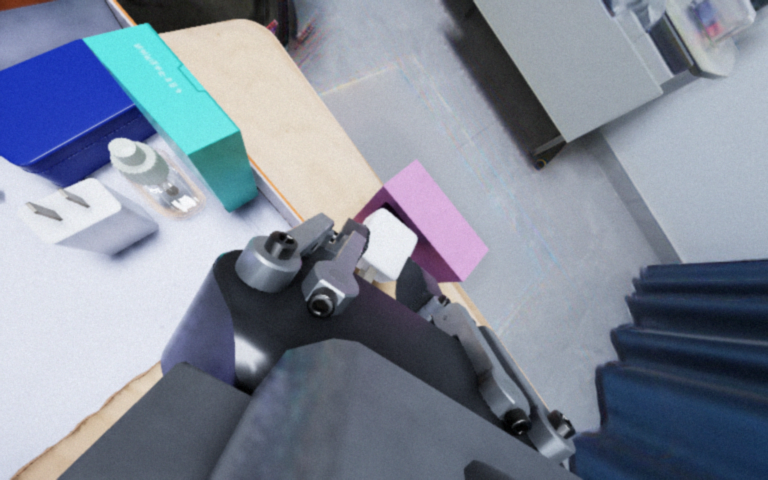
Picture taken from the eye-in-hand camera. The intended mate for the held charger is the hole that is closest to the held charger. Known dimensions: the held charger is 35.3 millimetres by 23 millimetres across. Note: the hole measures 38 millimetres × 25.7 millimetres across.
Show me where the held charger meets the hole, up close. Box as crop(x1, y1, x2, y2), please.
crop(290, 150, 460, 320)
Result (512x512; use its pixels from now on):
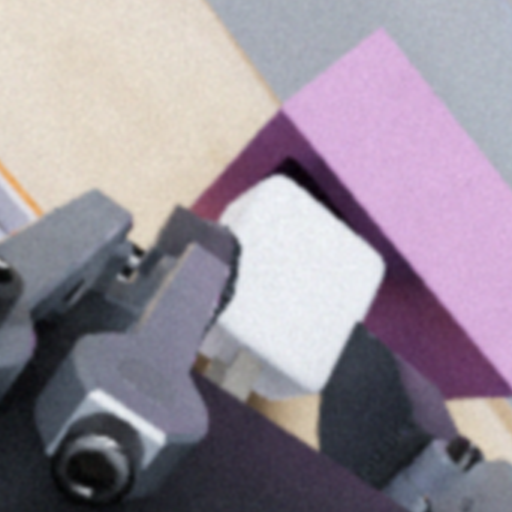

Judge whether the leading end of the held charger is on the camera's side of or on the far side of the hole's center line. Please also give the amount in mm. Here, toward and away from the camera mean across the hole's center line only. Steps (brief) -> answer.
Leading end at (312, 226), hole at (320, 228)
Gap along the axis ≈ 7.0 mm
Pushed straight in, it lands at (331, 208)
Its miss has a component of 21.2 px towards the camera
Scale that way ≈ 1.97 px/mm
Offset = 21.2 / 1.97 = 10.8 mm
Answer: Camera's side, 10.8 mm

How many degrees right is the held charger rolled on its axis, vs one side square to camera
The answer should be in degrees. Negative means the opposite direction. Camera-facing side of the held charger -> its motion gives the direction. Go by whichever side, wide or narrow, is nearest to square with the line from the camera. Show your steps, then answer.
Across its leading end, its midline runs from (260, 183) to (360, 267)
Square to the camera, that would run from (252, 193) to (371, 259)
So it's rolled about 20° right
Answer: 20

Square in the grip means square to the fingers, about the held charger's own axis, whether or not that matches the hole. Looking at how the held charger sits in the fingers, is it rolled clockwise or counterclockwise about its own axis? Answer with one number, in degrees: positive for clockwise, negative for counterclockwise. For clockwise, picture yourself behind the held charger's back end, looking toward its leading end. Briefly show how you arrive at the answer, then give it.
Across its leading end, its midline runs from (260, 183) to (360, 267)
Square in the fingers, that would run from (257, 186) to (365, 265)
So it's rolled about 7° clockwise
Answer: 7

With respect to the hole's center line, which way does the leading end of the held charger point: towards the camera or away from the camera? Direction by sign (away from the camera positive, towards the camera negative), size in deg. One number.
6

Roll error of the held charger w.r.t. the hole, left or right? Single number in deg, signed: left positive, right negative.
-5

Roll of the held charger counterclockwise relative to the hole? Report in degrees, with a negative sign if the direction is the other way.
-5

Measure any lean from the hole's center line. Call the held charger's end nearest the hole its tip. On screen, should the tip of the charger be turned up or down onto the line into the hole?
down

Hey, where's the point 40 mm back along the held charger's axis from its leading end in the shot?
(233, 369)

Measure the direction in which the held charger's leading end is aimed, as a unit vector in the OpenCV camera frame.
[0.43, -0.77, 0.47]
